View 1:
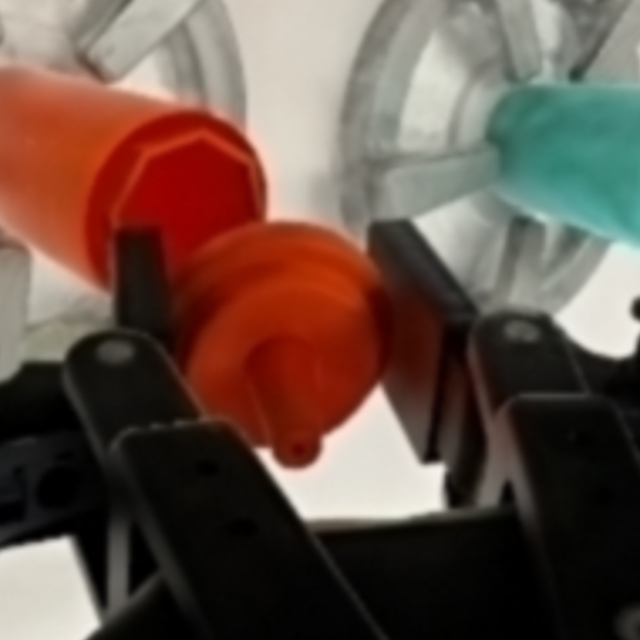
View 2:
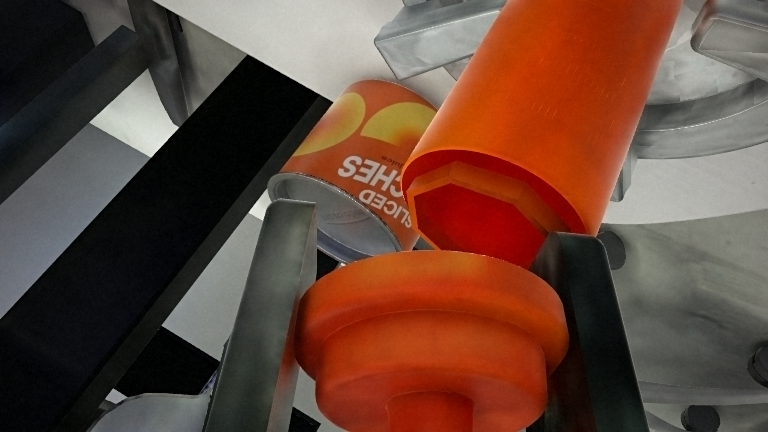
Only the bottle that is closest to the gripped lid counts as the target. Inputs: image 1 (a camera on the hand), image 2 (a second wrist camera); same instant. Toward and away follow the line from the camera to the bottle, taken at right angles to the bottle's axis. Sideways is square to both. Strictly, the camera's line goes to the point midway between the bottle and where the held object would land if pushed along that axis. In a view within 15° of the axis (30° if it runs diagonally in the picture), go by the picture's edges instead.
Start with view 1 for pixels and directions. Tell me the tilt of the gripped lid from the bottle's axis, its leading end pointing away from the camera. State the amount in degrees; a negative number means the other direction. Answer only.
18
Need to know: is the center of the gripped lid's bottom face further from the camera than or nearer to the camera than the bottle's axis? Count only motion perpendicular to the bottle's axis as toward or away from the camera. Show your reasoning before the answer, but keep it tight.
View 1: leading end at (271, 327), bottle at (191, 219)
View 2: leading end at (428, 322), bottle at (479, 236)
Let g be the gap along the axis, d the offset away from view 1's camera, and s the offset downward in view 1
s ≈ 10.1 mm
In view 1 it looks 17.1 mm out along the axis: 0.54 g + 0.84 d - 0.04 s = 17.1
In view 2 it looks 13.5 mm out along the axis: 0.87 g - 0.24 d - 0.44 s = 13.5
Solving: g = 22.4 mm, d = 6.4 mm
So: further
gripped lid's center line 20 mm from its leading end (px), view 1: (293, 399)
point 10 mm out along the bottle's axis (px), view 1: (224, 232)
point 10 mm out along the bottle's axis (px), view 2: (455, 283)
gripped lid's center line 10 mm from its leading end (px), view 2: (428, 395)
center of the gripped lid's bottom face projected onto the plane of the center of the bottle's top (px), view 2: (492, 200)
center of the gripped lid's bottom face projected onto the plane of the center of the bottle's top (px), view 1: (195, 289)
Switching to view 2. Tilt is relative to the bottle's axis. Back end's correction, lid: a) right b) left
b
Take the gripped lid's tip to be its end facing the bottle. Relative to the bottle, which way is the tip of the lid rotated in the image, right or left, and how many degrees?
Left, 25 degrees
